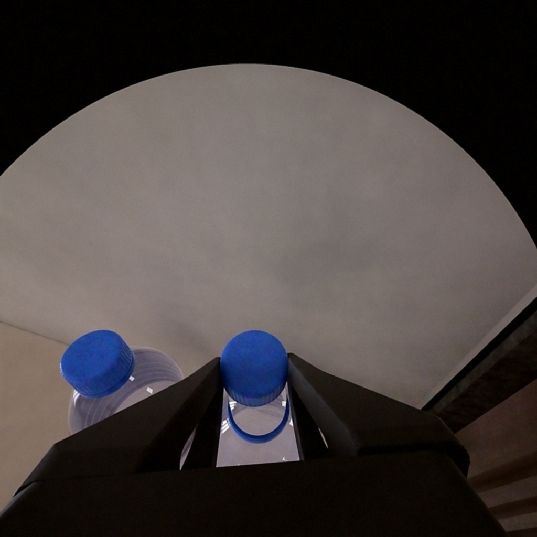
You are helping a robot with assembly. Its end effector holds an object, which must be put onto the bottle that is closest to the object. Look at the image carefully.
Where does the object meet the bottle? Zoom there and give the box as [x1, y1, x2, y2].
[210, 320, 340, 450]
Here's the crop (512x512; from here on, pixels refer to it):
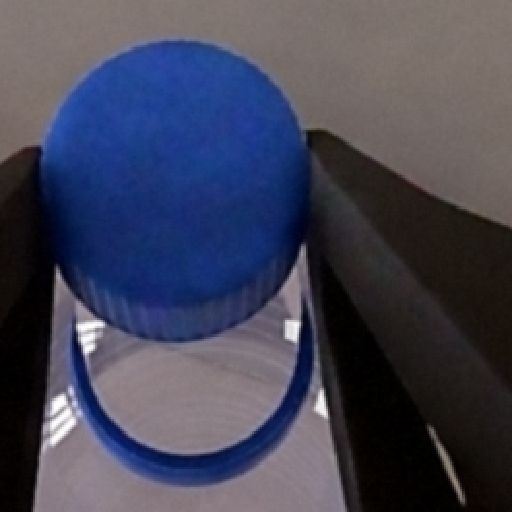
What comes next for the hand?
Tilt the object's rear end 7° to the far side, pivoting on its leading end. Shift the object 0.6 mm right and 7.6 mm to the near side. Then slide it straight on.
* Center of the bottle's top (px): (189, 298)
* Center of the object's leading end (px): (177, 201)
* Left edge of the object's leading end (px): (46, 213)
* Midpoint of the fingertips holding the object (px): (178, 187)
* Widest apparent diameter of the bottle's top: 233 px
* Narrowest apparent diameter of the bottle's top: 222 px
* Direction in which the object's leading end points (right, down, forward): [-0.01, 0.63, 0.77]
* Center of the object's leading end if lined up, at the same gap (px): (187, 268)
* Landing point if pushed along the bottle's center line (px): (179, 234)
